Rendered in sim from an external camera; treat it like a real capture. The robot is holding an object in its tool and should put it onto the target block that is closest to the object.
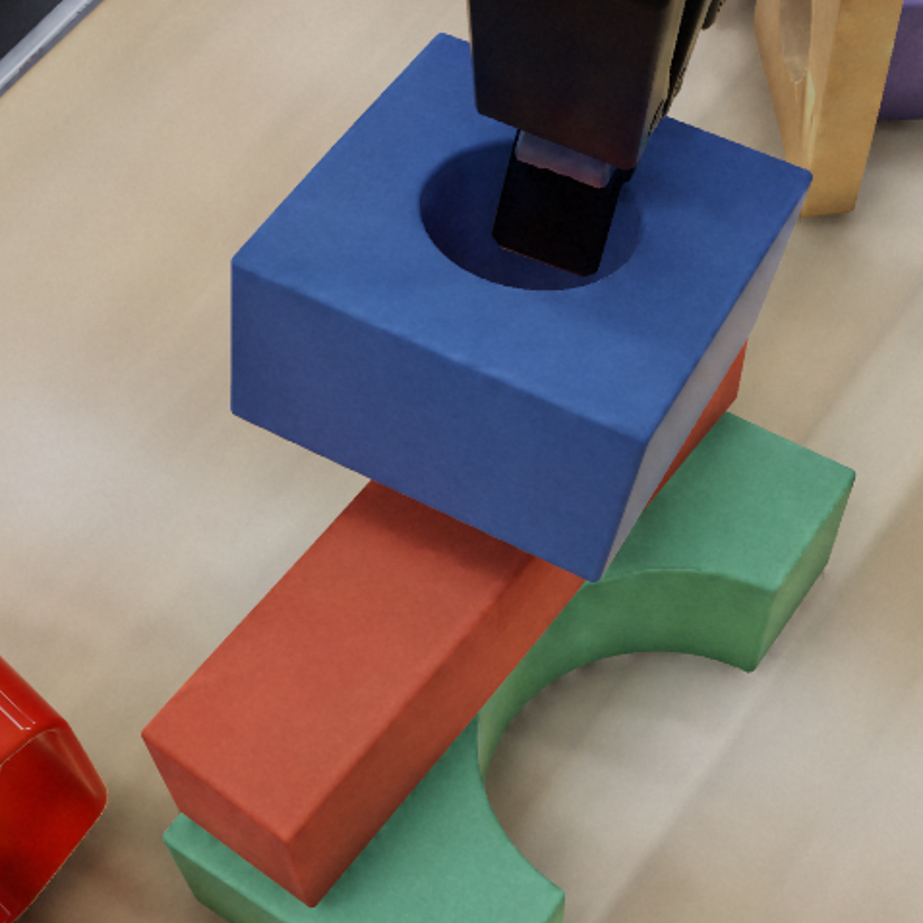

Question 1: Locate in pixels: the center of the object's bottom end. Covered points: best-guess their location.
(499, 369)
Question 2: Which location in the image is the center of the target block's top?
(465, 496)
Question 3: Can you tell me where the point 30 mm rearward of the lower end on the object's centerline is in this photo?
(526, 244)
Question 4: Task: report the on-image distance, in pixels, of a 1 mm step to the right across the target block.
5.3
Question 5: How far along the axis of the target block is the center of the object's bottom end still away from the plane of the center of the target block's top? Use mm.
11.4 mm
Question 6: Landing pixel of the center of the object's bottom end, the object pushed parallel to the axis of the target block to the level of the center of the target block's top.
(499, 407)
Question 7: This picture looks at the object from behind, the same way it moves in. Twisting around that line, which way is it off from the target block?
Counterclockwise.
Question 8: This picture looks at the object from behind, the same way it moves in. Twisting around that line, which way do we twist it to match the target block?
Clockwise.
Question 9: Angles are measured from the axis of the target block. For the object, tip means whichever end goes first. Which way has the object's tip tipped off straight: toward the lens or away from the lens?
Toward the lens, by 6°.
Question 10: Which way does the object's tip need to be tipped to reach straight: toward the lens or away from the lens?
Away from the lens, by 6°.
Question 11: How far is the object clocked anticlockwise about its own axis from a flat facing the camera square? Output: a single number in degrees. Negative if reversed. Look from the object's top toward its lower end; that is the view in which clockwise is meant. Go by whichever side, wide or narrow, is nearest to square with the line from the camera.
-17
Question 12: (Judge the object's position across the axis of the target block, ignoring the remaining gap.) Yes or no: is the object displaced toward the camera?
No
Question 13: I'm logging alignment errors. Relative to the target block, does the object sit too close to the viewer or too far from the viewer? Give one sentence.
It sits too far from the viewer.
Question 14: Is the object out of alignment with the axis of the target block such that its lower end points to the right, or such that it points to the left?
left
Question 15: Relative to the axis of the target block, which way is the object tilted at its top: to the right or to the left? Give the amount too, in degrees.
right, 10°
